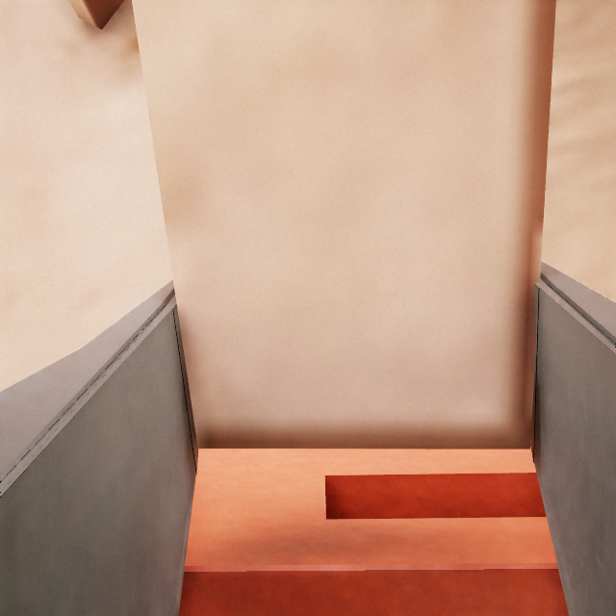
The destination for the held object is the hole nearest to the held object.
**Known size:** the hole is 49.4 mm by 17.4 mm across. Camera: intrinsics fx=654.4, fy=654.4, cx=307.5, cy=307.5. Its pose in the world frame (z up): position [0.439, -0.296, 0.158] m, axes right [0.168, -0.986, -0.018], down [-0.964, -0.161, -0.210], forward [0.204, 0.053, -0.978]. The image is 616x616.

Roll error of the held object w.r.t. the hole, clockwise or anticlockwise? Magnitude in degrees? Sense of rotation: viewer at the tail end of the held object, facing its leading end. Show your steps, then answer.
Across its leading end, its midline runs from [209, 440] to [518, 433]
Matched to the hole, that would run from [207, 442] to [516, 431]
So it's rolled about 2° clockwise
Answer: Clockwise, 2 deg
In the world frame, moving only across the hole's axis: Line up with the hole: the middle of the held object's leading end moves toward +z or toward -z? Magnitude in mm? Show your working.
Move to the right ≈ 16.6 mm, along [0.13, -0.98, 0.15]
Move further from the camera ≈ 19.0 mm, along [0.36, -0.09, -0.93]
z: 16.6 × 0.15 + 19.0 × -0.93 = -15.2 mm
Answer: -z, 15.2 mm
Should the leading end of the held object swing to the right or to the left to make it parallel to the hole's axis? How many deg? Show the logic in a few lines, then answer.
Leading end at [360, 437]
50 mm back along its center line: [346, 66]
If it were straight, that would be at [354, 64]
The difference has a component of 8.4 px to the left
At about 7.69 px/mm, that's 8.4 / 7.69 = 1.1 mm
Its tail end leans asin(1.1 / 50) = 1° that way, so its leading end points to the right
Answer: Left, 1 deg
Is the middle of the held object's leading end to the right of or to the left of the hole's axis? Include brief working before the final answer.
Leading end at [360, 437], hole at [472, 493]
Gap along the axis ≈ 16.0 mm
Pushed straight in, it lands at [362, 544]
Its miss has a component of 108.9 px to the left
Scale that way ≈ 6.55 px/mm
Offset = 108.9 / 6.55 = 16.6 mm
Answer: Left
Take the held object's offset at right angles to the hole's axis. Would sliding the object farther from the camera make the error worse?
No
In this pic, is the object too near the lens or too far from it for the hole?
Too near
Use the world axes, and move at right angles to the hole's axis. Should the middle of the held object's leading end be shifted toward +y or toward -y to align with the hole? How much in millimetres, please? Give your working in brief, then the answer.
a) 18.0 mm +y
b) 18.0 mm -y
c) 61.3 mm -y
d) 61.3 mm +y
Move to the right ≈ 16.6 mm, along [0.13, -0.98, 0.15]
Move further from the camera ≈ 19.0 mm, along [0.36, -0.09, -0.93]
y: 16.6 × -0.98 + 19.0 × -0.09 = -18.0 mm
Answer: b
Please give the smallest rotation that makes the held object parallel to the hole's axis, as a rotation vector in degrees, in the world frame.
[1, -1, -1]
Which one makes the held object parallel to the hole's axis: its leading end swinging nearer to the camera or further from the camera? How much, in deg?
Further, 1 deg
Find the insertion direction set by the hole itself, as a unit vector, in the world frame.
[-0.92, -0.18, -0.34]
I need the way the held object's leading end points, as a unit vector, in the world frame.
[-0.92, -0.20, -0.33]
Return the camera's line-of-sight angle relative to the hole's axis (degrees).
66 deg
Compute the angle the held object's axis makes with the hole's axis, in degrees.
2 deg
